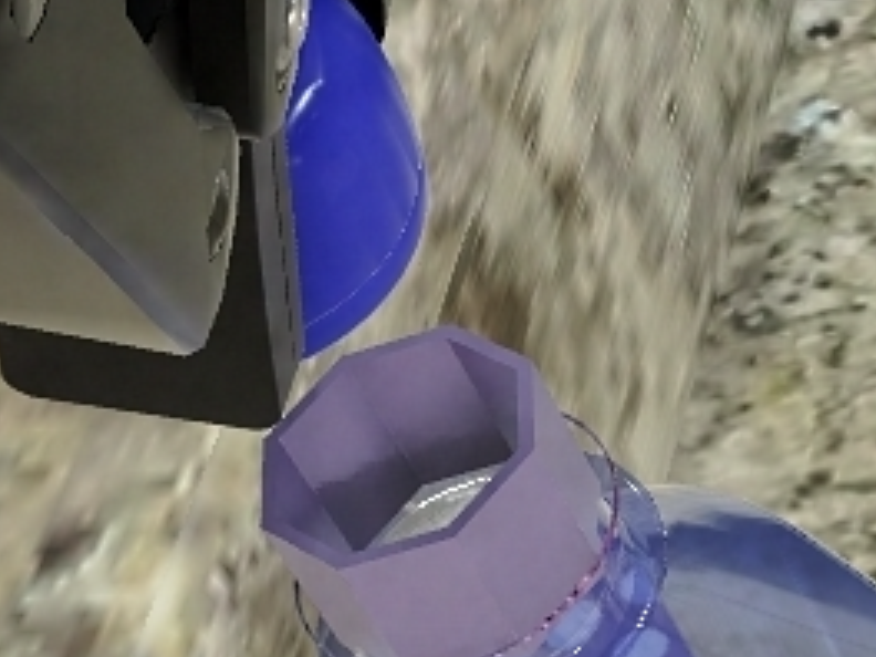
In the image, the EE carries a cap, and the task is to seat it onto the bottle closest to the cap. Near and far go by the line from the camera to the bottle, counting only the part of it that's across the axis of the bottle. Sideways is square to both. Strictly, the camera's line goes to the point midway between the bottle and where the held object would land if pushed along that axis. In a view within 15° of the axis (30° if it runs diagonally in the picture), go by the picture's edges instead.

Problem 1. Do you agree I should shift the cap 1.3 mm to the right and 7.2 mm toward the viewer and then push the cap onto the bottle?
Not yet. Tilt the cap's top 4° to the left and 11° away from the viewer, pivoting on its leading end. Then make that move, and guide it straight on.
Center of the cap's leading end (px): [245, 233]
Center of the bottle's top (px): [396, 443]
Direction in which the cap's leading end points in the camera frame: [0.18, 0.50, 0.84]
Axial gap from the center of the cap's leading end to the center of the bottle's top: 21.2 mm
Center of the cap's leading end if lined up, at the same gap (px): [289, 272]
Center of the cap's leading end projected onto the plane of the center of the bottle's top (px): [352, 403]
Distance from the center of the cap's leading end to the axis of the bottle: 7.3 mm
